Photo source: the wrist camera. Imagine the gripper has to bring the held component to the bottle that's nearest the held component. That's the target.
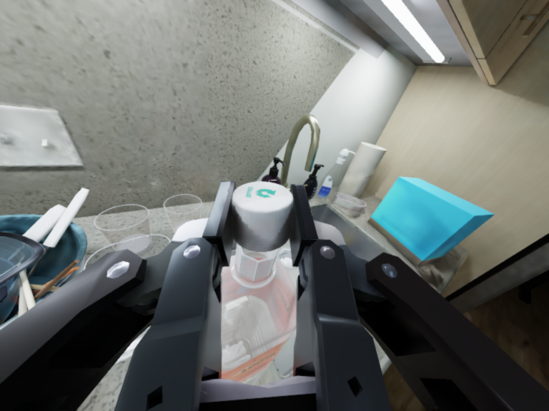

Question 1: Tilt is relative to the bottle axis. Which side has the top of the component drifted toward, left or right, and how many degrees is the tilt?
Left, 8°

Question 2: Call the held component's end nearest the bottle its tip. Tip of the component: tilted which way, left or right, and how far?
8° to the right

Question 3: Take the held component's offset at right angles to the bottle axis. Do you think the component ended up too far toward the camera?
Yes
